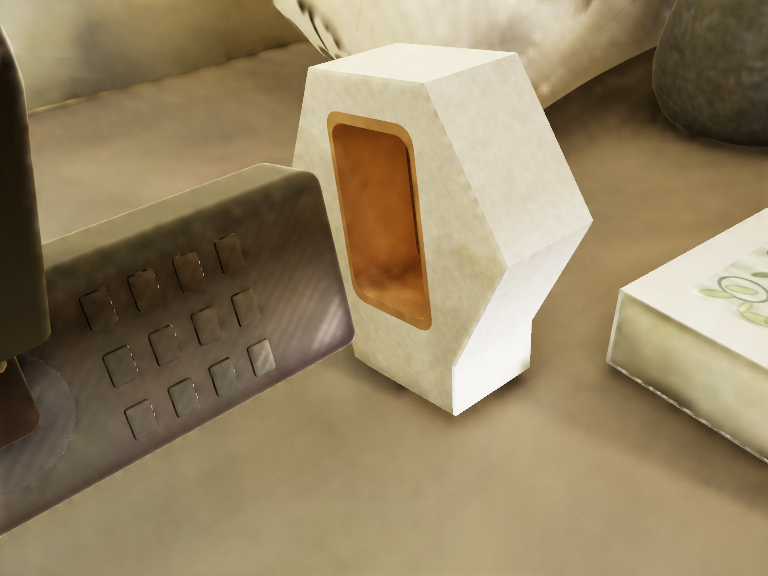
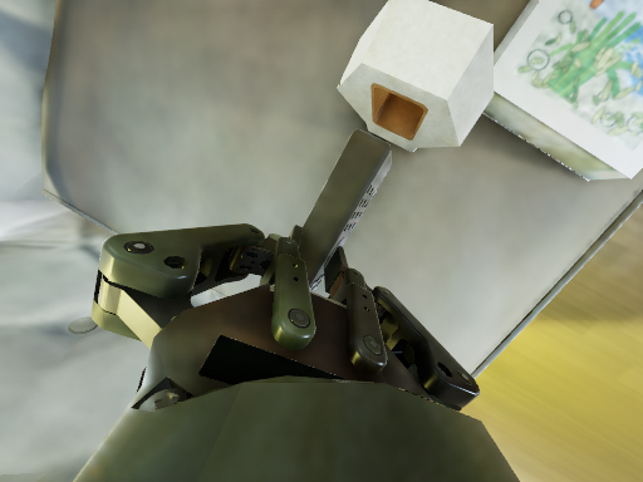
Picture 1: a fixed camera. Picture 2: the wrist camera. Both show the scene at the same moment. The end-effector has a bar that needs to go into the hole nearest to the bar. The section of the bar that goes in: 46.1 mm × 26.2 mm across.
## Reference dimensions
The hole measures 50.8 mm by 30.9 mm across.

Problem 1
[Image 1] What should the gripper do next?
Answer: Turn the bar 4.9 degrees clockwise, as seen from its back end. Then push it straight in.
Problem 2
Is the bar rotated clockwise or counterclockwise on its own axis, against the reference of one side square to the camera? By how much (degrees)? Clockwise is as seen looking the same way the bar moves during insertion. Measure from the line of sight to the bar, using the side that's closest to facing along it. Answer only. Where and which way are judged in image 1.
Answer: clockwise, 22.7 degrees
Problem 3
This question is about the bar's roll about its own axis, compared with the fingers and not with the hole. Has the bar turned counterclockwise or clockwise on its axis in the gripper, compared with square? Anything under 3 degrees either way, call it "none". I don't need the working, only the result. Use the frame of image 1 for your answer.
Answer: counterclockwise
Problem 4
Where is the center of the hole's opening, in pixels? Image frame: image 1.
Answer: (379, 222)
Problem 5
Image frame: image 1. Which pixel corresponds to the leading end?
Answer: (315, 250)
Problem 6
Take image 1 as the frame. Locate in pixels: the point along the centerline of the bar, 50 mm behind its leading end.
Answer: (128, 335)
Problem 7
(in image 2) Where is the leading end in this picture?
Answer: (376, 145)
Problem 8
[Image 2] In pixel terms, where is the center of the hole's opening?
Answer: (394, 116)
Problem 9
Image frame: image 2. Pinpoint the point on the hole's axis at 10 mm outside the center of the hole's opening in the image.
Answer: (386, 131)
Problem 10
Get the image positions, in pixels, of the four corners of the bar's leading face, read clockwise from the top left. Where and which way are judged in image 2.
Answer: (355, 125), (392, 143), (393, 161), (366, 147)
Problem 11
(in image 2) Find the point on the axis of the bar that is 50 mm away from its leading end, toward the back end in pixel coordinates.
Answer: (340, 210)
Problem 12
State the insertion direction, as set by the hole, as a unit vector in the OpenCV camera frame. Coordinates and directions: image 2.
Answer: [0.47, -0.85, -0.26]
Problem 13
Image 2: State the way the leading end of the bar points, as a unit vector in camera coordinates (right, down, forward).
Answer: [0.47, -0.83, -0.29]
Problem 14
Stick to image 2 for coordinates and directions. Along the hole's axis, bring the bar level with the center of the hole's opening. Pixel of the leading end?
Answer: (393, 116)
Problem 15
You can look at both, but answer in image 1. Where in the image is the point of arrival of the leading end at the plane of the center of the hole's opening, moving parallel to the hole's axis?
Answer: (376, 223)
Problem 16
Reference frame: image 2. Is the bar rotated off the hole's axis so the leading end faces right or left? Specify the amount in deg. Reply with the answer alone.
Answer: right, 0.8 degrees
